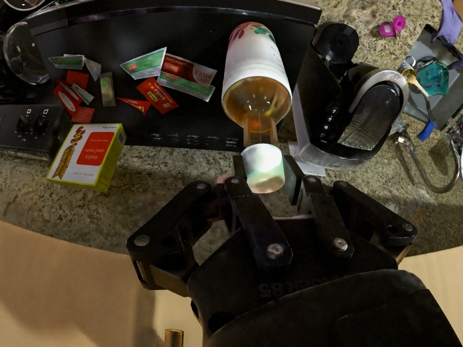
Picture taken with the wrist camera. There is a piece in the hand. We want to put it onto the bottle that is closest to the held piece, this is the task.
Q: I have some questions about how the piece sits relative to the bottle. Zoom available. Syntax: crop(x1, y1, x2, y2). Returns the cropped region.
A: crop(200, 120, 300, 220)
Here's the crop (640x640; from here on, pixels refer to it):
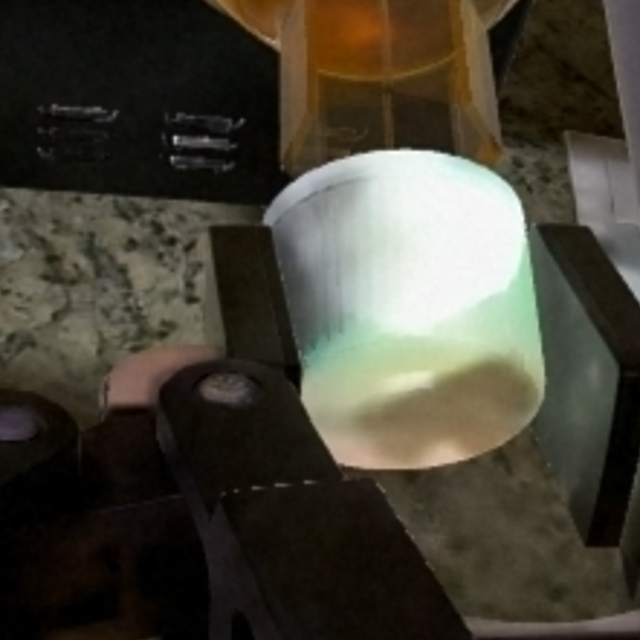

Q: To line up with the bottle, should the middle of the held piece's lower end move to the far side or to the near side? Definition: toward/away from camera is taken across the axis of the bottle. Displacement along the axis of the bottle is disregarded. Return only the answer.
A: near side

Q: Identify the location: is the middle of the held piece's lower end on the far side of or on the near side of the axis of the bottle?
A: far side

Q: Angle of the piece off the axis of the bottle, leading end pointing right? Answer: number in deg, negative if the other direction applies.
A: 0

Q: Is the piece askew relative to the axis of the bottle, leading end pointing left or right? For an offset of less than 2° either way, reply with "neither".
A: neither

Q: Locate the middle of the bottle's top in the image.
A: (391, 158)

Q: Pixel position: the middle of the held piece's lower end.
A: (391, 231)

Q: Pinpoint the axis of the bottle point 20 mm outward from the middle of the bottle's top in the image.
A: (401, 294)

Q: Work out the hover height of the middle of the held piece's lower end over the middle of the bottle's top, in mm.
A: 7.8 mm

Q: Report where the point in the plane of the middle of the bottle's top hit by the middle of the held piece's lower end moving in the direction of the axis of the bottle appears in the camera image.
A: (388, 181)

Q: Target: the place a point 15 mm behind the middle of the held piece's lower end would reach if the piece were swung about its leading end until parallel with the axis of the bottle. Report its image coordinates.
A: (398, 336)
